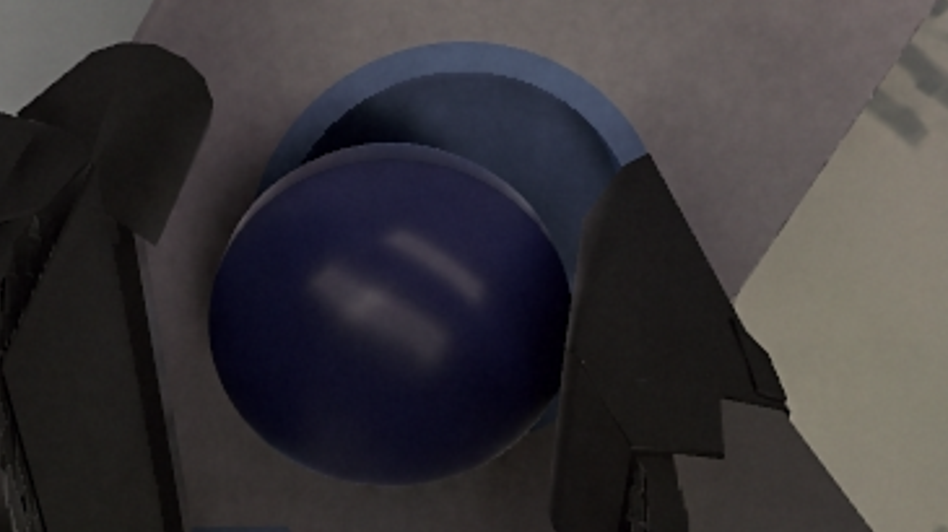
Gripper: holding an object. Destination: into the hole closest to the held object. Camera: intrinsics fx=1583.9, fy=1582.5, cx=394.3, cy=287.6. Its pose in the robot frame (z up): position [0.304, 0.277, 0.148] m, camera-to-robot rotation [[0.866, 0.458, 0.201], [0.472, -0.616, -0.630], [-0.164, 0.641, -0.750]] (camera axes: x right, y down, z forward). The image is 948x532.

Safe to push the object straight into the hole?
Not yet. Swing the object's rear end 5 degrees to the right and 6 degrees nearer to the camera, pivoting on its leading end. Move the object 7 mm to the right. Then guide it straight in.

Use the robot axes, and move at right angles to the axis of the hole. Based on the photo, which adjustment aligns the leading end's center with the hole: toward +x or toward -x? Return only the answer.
+x

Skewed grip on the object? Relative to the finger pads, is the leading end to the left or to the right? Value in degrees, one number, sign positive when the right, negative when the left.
0

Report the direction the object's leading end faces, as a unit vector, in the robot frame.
[-0.01, -0.31, -0.95]

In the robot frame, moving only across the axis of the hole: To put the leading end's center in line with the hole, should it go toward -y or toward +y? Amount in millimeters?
5 mm +y

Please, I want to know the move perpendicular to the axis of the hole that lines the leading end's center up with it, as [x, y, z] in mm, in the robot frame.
[4.5, 4.6, -2.3]

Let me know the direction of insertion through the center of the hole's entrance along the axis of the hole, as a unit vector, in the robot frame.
[0.00, -0.45, -0.89]
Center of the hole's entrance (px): (459, 252)
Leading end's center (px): (391, 298)
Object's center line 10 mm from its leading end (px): (391, 351)
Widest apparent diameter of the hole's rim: 363 px
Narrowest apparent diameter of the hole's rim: 345 px
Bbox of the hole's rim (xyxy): [277, 71, 637, 420]
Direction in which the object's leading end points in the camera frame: [0.00, -0.42, 0.91]
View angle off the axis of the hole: 17 degrees
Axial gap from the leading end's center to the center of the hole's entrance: 6 mm
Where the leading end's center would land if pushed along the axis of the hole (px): (386, 277)
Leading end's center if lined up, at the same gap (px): (466, 271)
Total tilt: 8 degrees
